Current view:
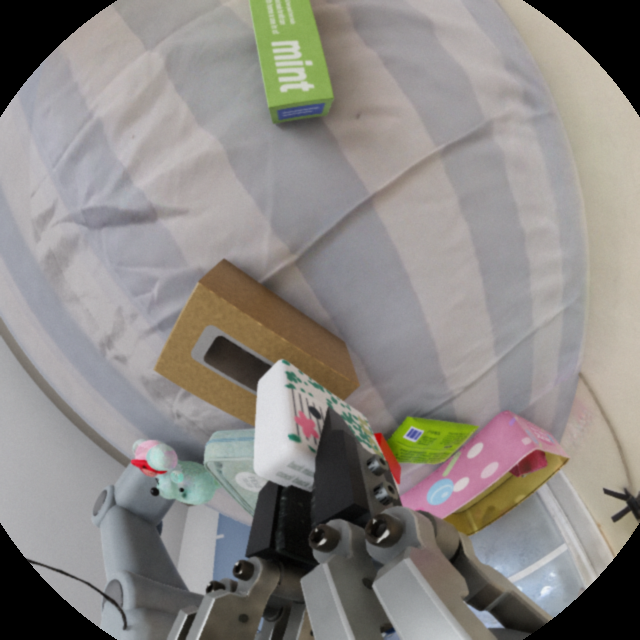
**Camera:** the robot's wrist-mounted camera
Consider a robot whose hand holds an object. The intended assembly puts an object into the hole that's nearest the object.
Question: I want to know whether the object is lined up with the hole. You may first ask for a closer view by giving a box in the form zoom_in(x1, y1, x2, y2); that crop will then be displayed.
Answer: zoom_in(180, 140, 520, 480)
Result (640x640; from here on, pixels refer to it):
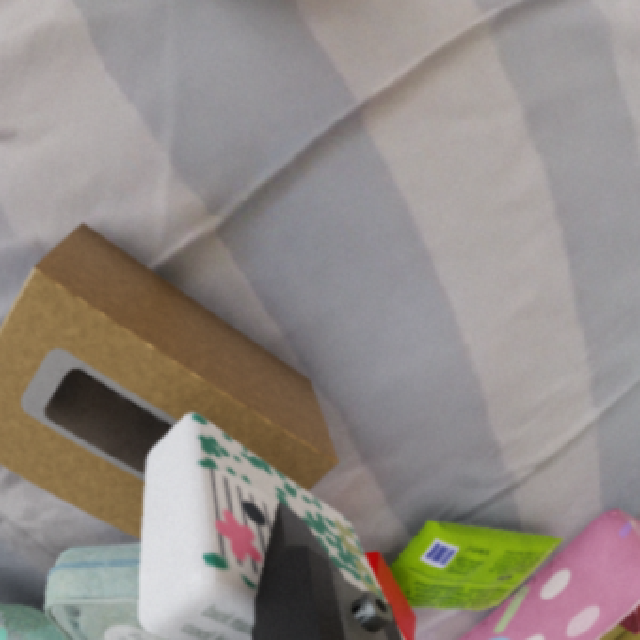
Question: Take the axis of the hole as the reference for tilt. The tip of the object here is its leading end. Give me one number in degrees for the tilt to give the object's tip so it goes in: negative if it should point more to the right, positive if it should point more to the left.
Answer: -3°
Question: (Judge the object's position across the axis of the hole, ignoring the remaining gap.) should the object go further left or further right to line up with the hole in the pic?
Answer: further left
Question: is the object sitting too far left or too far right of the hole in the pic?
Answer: too far right
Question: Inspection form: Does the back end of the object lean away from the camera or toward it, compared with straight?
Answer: The back end leans 5° toward the camera.
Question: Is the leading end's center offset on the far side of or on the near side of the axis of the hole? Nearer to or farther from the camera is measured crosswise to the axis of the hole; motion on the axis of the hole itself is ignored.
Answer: near side
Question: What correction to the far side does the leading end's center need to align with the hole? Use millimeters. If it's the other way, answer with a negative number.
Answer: 3.0
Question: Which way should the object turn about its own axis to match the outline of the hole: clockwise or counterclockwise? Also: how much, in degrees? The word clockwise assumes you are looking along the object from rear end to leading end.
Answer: counterclockwise, 6 degrees
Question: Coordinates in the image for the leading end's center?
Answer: (254, 491)
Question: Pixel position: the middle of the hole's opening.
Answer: (145, 443)
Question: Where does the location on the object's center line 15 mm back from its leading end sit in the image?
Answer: (264, 530)
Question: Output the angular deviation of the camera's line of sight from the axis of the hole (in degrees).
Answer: 39 degrees
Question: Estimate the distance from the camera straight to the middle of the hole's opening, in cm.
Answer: 14.3 cm
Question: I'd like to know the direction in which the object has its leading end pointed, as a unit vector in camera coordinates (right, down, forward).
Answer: [-0.16, -0.35, 0.92]
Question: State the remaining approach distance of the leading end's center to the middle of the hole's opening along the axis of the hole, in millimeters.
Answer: 21.5 mm
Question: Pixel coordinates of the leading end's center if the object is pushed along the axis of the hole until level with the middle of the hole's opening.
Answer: (248, 439)
